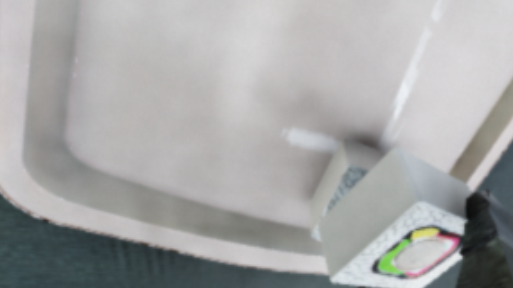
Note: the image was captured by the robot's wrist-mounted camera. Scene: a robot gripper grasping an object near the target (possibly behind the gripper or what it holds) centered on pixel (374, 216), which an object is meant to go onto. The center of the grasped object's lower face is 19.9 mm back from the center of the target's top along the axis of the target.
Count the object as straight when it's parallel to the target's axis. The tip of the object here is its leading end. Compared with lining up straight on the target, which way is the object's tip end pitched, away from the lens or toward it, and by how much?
Toward the lens, 14°

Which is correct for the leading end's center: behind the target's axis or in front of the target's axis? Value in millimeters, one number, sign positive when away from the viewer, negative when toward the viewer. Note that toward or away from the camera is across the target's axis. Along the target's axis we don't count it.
-20

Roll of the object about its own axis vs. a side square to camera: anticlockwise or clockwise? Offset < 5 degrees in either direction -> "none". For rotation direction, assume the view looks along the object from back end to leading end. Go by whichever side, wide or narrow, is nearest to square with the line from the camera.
Anticlockwise

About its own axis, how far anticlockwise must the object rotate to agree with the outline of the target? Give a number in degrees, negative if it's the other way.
12

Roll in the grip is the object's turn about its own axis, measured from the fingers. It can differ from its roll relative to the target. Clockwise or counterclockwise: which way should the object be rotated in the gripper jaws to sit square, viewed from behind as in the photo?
Counterclockwise
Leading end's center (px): [397, 202]
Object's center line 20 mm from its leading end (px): [417, 252]
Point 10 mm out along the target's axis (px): [378, 232]
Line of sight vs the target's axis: 40 degrees
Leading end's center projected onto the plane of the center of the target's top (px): [386, 170]
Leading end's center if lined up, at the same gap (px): [383, 251]
